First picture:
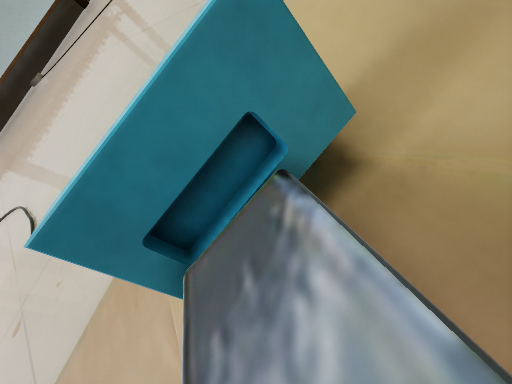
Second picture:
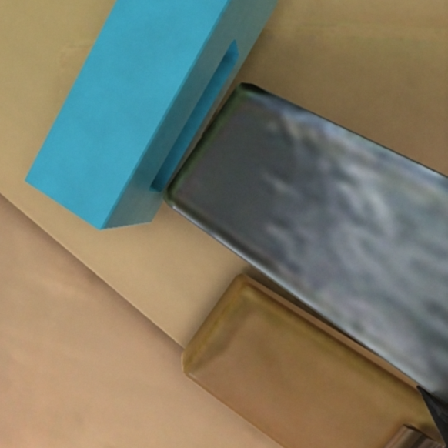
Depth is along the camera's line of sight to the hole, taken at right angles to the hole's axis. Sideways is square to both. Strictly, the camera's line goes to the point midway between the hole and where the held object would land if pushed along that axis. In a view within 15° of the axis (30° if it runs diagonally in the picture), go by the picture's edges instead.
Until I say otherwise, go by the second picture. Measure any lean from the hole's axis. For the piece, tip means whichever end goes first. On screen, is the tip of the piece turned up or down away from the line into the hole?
up
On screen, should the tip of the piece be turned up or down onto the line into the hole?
down
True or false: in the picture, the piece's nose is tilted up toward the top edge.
True
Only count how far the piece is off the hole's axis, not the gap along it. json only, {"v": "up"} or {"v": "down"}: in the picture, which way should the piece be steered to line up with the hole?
{"v": "up"}
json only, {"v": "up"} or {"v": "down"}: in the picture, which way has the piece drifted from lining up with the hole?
{"v": "down"}
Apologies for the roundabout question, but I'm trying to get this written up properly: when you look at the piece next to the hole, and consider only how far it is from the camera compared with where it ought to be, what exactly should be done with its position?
Move it closer to the camera
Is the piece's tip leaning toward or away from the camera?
It's leaning away from the camera.
